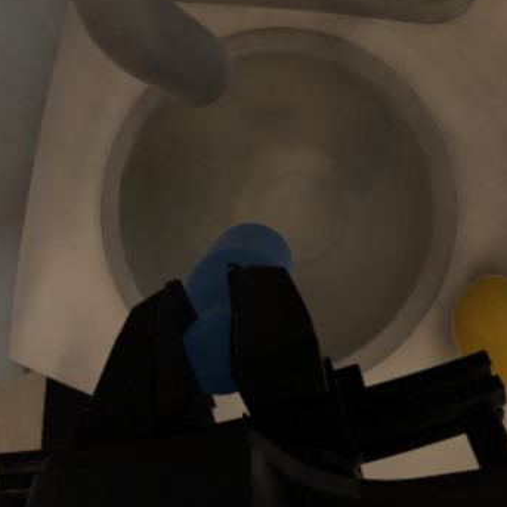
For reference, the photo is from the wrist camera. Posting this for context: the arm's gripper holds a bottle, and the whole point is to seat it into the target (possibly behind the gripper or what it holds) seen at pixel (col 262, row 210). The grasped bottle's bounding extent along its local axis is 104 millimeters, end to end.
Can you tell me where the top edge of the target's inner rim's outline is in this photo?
(246, 50)
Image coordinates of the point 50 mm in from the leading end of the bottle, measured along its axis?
(239, 295)
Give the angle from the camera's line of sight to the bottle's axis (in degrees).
12°
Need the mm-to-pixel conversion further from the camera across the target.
2.3
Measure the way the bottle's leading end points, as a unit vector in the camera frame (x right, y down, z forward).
[0.02, 0.00, 1.00]
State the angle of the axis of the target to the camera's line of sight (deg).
16°
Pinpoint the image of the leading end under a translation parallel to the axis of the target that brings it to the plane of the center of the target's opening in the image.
(264, 260)
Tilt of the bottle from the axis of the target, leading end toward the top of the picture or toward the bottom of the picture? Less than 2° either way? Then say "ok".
up
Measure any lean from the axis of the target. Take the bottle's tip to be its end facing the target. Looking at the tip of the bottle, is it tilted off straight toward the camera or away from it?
Away
